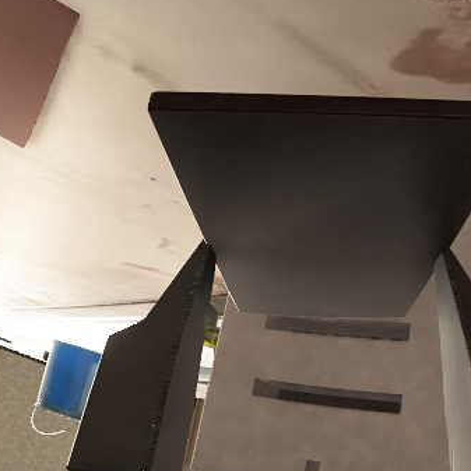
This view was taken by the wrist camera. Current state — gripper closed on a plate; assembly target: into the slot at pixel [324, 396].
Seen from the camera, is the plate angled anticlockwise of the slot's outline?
Yes

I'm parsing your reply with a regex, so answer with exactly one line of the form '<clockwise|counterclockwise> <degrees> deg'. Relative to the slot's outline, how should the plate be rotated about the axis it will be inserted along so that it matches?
clockwise 7 deg

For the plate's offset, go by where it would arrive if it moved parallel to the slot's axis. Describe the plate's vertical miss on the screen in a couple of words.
Too far up

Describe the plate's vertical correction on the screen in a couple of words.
Move it down

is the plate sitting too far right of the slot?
yes

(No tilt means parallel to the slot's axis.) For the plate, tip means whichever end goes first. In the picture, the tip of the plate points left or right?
left

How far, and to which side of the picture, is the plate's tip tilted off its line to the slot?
15° to the left

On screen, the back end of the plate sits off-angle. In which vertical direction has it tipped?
Down

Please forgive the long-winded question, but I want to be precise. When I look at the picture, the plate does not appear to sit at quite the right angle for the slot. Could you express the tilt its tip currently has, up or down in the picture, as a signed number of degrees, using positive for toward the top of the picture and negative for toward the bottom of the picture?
+2°

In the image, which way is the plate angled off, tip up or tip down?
Tip up
